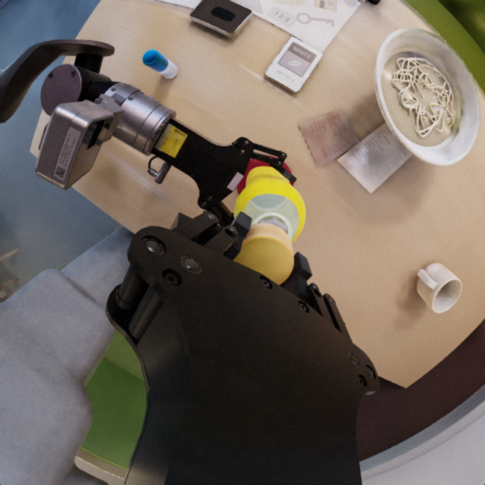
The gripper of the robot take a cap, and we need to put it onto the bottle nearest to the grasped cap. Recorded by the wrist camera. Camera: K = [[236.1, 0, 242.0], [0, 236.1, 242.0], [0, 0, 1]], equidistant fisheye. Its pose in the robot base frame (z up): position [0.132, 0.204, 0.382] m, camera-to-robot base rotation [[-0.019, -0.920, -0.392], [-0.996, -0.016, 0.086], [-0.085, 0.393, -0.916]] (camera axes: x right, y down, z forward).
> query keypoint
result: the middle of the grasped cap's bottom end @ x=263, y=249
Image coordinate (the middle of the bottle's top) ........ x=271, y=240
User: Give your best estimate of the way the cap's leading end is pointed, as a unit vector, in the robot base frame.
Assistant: [0.01, -0.01, -1.00]
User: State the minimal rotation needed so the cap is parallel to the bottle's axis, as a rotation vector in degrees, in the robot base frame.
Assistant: [1, 1, 0]
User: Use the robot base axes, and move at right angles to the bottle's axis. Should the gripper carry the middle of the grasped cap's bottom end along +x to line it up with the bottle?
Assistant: No
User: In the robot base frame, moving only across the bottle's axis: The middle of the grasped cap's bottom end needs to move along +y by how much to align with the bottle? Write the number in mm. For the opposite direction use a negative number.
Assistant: -6.0
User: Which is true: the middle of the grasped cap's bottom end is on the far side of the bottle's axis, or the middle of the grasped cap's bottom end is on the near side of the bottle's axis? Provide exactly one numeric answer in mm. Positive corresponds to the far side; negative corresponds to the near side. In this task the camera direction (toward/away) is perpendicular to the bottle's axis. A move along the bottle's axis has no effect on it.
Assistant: -9.8
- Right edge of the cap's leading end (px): x=292, y=249
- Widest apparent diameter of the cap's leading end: 58 px
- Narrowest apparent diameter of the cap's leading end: 52 px
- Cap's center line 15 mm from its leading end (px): x=262, y=263
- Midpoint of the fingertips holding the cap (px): x=264, y=251
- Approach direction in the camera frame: [0.09, -0.39, 0.92]
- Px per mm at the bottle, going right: 1.4
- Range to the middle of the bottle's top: 16.6 cm
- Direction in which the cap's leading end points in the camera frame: [0.09, -0.40, 0.91]
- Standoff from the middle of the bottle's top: 37.1 mm
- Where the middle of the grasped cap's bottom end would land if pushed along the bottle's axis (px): x=263, y=227
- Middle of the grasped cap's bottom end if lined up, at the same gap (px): x=273, y=265
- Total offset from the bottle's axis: 11.3 mm
